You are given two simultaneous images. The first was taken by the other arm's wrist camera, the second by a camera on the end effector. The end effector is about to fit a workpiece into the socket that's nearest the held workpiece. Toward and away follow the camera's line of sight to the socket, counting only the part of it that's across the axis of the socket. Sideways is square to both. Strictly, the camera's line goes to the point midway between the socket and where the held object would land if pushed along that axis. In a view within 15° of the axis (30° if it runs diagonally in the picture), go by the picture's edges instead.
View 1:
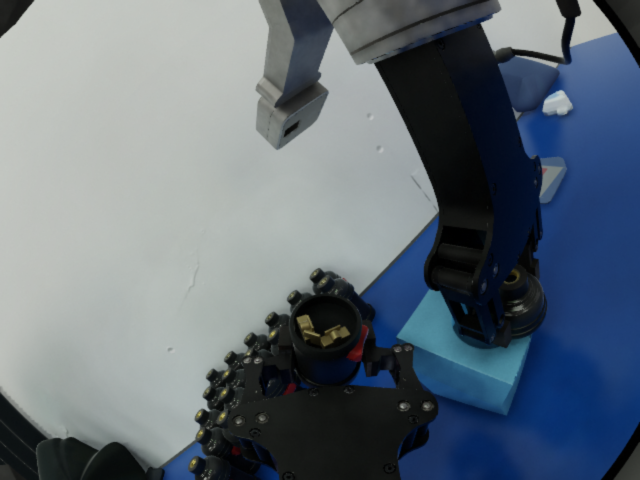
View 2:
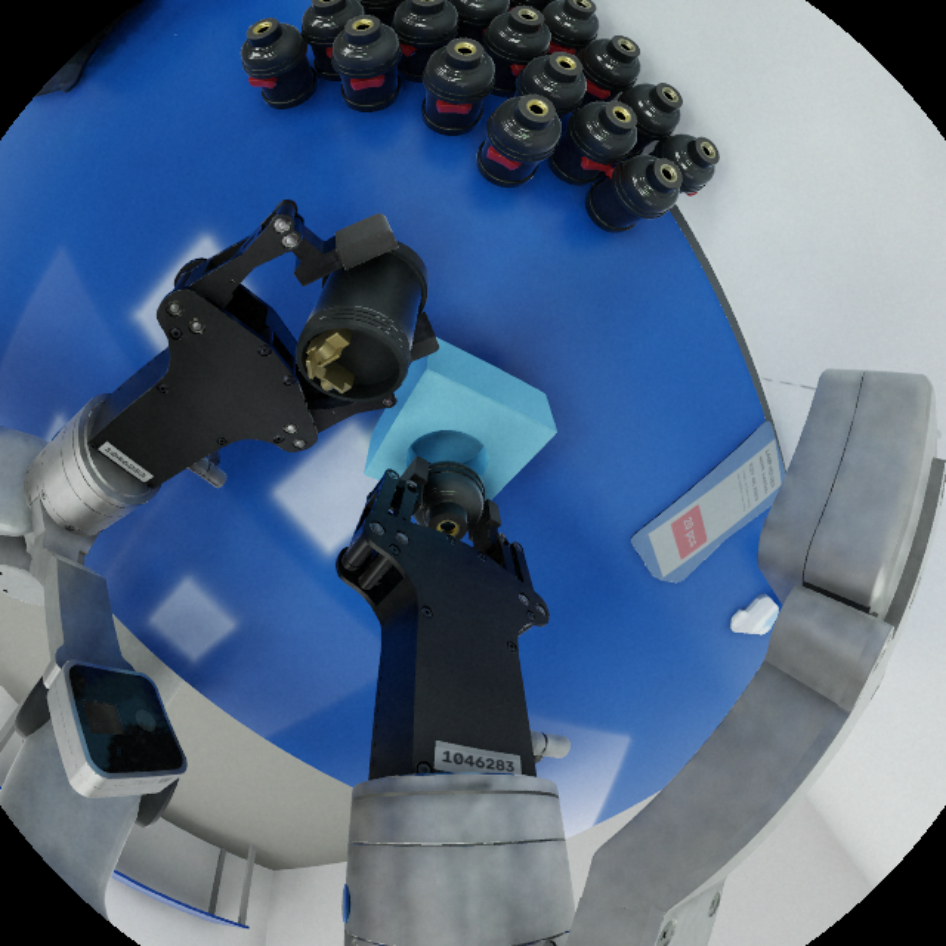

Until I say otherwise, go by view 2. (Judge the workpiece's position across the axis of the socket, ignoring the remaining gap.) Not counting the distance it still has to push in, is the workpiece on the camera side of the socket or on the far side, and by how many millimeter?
On the far side, 18.6 mm.
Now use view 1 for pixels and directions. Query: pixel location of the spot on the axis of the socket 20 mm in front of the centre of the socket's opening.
[489, 297]
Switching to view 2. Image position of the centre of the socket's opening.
[446, 461]
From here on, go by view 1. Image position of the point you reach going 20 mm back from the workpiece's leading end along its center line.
[512, 289]
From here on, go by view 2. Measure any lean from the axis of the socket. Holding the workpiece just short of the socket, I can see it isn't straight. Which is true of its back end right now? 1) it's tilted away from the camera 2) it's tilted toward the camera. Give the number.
2
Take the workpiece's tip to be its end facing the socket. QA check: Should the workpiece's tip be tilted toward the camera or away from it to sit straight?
The tip should be tilted 15° toward the camera.
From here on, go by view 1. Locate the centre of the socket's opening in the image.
[485, 319]
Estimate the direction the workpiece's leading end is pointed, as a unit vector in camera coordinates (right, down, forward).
[0.51, 0.74, 0.44]
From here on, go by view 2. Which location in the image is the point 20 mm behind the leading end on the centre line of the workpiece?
[447, 515]
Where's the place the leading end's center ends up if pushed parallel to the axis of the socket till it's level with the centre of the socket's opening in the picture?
[447, 485]
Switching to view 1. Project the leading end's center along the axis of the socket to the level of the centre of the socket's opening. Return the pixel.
[513, 316]
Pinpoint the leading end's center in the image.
[514, 310]
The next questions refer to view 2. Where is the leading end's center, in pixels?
[447, 492]
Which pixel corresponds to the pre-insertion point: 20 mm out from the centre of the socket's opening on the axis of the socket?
[447, 490]
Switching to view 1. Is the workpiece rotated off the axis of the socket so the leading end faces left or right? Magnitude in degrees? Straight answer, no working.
14° right
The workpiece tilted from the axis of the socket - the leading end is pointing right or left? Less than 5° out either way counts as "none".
Right
